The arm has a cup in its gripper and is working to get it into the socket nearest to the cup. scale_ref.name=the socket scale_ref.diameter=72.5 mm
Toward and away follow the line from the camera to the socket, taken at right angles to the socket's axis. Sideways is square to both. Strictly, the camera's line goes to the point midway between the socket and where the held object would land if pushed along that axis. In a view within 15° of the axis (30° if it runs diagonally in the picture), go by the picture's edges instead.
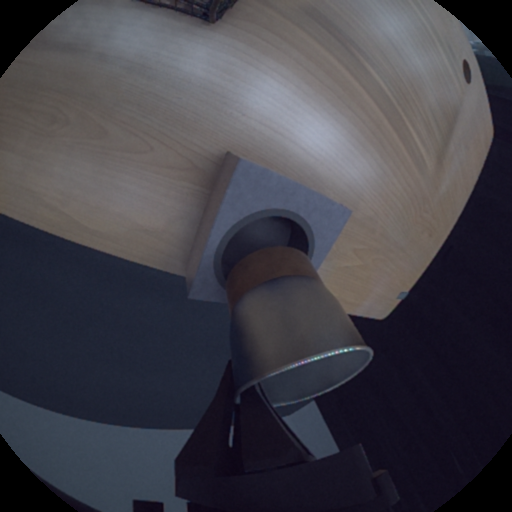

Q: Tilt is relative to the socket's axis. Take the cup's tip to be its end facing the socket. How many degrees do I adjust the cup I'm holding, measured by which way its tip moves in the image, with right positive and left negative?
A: -7°

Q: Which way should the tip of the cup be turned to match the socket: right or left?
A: Left

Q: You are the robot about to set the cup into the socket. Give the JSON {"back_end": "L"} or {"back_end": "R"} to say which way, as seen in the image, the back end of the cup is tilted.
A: {"back_end": "L"}

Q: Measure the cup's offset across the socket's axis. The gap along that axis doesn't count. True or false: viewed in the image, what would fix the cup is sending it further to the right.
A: True

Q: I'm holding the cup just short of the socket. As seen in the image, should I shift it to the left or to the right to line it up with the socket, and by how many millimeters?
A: To the right, 7.0 mm

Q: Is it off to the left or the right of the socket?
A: left

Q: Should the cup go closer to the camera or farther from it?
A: Closer
